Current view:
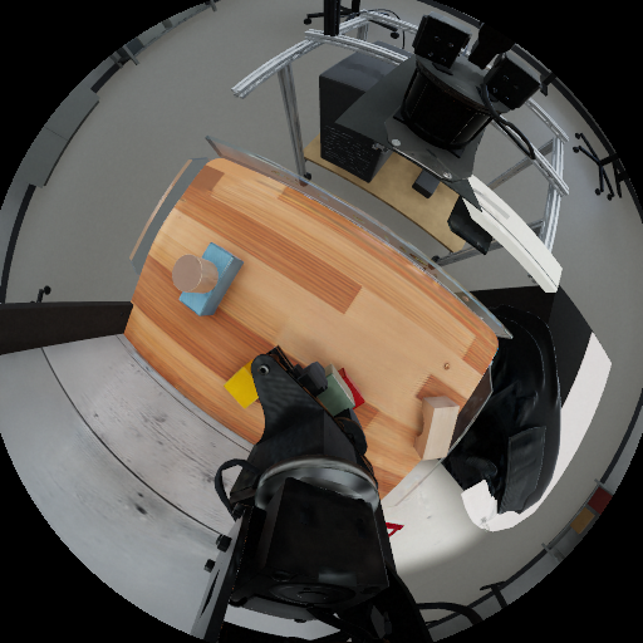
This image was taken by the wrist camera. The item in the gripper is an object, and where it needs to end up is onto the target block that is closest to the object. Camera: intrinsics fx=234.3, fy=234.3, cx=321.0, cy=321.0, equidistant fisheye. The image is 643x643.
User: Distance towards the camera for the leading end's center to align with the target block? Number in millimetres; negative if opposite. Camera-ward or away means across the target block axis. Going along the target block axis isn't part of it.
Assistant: -15
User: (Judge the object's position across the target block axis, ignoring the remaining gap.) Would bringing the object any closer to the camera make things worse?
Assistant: Yes
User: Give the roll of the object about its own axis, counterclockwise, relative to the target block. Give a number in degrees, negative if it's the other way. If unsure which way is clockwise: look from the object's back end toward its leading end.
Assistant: -2
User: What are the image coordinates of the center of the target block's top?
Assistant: (341, 399)
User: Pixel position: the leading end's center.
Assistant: (326, 387)
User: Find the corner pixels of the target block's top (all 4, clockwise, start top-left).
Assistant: (316, 395), (346, 375), (365, 402), (337, 420)
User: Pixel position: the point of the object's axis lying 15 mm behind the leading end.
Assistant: (326, 394)
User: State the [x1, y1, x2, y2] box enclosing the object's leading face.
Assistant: [300, 362, 351, 410]
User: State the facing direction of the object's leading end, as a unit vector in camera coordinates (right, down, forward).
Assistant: [0.02, -0.06, 1.00]
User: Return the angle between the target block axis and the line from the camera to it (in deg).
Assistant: 23
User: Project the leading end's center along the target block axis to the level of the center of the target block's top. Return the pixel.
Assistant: (326, 384)
